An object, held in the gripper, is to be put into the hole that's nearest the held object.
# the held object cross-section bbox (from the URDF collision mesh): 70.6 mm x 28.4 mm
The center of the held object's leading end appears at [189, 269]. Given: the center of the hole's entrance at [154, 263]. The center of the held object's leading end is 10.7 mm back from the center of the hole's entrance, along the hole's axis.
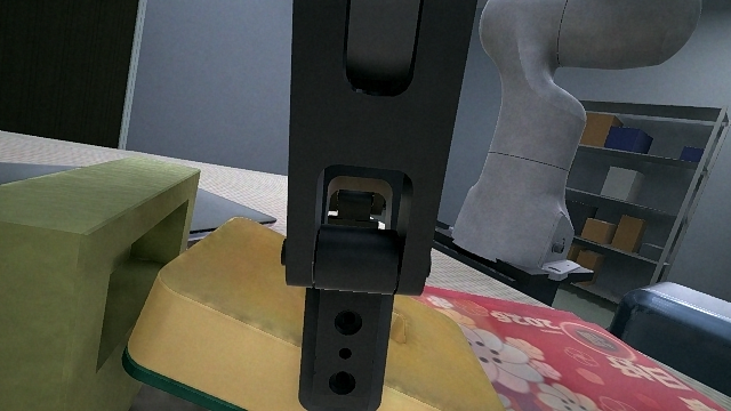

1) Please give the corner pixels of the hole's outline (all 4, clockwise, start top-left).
[112, 259], [189, 198], [177, 264], [95, 375]

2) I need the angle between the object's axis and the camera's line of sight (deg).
78 degrees

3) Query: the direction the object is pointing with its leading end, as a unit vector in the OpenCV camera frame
[-0.88, -0.45, -0.12]

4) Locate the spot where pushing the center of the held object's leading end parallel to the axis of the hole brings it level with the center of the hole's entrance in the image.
[155, 265]

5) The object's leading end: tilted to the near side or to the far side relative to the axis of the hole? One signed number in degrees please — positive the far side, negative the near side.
4

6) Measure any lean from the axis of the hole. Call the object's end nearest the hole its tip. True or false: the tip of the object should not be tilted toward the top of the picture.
True

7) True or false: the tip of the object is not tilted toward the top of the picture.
False

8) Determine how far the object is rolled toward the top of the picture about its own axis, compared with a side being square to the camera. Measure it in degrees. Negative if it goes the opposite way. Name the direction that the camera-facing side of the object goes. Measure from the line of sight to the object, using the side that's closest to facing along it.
-30

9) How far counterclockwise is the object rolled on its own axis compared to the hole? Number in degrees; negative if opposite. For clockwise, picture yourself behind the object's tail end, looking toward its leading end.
3

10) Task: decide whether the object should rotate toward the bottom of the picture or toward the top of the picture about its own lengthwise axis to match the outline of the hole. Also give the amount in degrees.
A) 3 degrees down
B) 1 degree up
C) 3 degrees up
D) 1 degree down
C

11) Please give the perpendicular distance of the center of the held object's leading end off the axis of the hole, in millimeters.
1.2 mm
